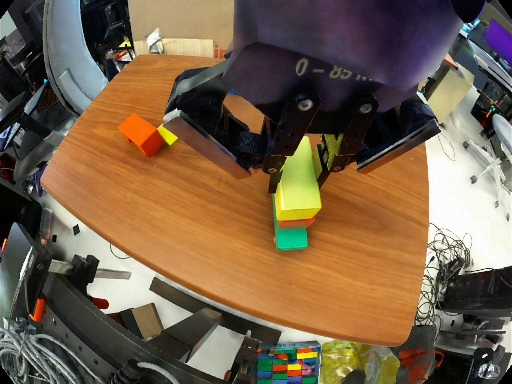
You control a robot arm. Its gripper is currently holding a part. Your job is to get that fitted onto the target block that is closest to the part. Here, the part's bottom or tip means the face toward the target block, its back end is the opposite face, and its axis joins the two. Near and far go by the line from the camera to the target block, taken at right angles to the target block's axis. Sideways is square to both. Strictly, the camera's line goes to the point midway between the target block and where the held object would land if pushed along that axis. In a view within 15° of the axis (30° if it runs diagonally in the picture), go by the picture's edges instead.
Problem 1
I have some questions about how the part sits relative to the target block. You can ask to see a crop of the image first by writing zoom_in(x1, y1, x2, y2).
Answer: zoom_in(230, 120, 360, 250)
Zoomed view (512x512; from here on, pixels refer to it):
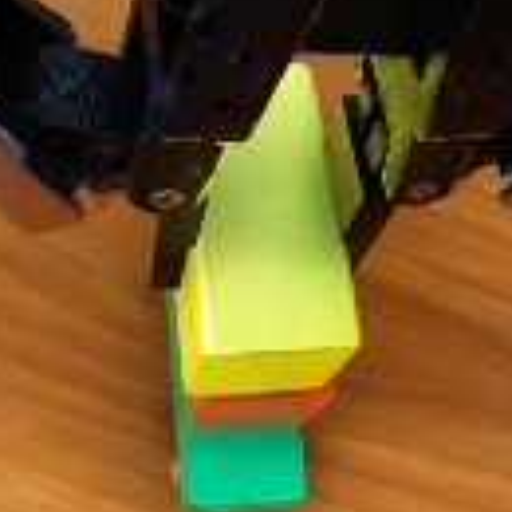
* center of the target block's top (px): (258, 261)
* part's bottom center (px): (239, 257)
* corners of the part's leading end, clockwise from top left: (160, 139), (284, 136), (323, 389), (183, 398)
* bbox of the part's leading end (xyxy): [160, 136, 323, 398]
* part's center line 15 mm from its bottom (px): (250, 226)
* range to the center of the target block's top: 18.2 cm
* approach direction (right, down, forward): [0.00, 0.39, 0.92]
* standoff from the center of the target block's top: 2 mm
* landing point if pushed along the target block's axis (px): (238, 260)
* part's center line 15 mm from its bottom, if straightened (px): (250, 226)
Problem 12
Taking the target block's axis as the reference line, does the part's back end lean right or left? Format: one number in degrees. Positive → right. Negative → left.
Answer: 0.5
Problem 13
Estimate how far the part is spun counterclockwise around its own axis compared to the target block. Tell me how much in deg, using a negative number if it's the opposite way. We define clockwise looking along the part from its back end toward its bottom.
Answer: 0.4
